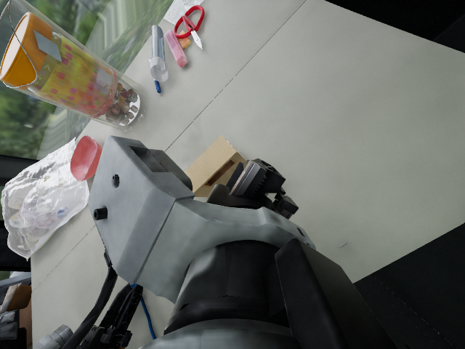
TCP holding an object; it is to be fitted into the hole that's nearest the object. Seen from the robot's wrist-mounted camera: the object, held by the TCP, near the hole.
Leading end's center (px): [231, 181]
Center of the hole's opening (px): [220, 173]
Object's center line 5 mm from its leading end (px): [234, 183]
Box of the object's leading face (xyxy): [217, 161, 246, 199]
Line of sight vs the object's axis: 67 degrees
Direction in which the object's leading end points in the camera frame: [-0.71, -0.56, 0.42]
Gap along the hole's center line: 33 mm
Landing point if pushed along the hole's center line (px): [217, 163]
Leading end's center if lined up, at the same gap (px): [232, 189]
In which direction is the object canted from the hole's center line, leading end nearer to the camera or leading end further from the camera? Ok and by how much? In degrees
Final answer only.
Further, 5 degrees
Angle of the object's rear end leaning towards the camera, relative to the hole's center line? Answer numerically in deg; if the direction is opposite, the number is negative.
5
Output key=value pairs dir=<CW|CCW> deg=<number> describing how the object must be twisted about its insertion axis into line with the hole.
dir=CW deg=13
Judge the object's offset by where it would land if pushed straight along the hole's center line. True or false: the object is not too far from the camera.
True
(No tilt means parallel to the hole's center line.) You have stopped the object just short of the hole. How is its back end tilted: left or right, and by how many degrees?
Right, 11°
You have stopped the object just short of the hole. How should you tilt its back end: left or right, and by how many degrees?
Left, 11°
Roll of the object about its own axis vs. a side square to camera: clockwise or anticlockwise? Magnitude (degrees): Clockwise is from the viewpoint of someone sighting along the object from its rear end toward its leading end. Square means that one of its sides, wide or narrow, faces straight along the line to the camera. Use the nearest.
Anticlockwise, 21 degrees
